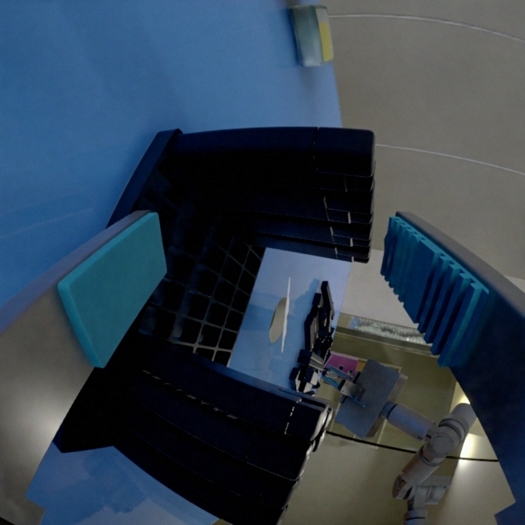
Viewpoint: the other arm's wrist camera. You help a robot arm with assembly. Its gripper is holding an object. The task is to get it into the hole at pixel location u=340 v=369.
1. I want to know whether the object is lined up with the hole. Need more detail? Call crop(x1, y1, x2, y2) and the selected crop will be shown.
crop(270, 340, 370, 440)
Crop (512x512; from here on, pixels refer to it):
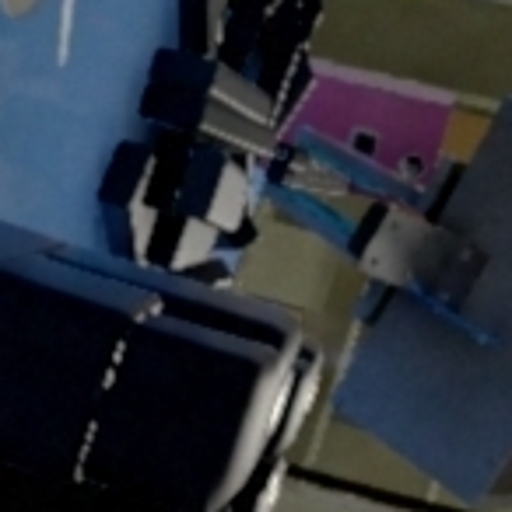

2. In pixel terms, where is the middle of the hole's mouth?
(360, 153)

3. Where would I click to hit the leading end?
(340, 175)

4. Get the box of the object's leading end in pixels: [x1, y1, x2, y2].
[323, 153, 357, 198]

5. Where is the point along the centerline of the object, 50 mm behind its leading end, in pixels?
(302, 168)

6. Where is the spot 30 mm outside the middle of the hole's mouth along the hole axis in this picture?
(353, 166)

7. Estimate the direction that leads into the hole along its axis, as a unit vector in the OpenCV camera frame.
[0.37, 0.18, 0.91]

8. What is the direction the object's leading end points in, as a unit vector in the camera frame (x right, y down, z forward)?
[0.58, 0.41, 0.71]

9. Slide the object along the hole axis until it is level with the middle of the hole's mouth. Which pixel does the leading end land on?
(341, 173)

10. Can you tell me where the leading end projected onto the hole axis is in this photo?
(359, 155)

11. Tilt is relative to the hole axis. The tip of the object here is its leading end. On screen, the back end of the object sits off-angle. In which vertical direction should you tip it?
Down

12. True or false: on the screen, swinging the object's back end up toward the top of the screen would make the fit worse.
True

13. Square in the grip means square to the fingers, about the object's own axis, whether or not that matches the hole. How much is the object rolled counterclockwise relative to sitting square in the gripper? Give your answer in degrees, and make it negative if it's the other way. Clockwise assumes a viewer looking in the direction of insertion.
10

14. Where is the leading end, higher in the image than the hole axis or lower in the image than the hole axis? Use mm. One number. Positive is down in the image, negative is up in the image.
10

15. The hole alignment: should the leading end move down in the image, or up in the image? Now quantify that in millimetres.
up, 10 mm

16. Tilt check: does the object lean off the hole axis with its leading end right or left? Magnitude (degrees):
right, 14 degrees

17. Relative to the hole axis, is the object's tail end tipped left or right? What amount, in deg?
left, 14 degrees
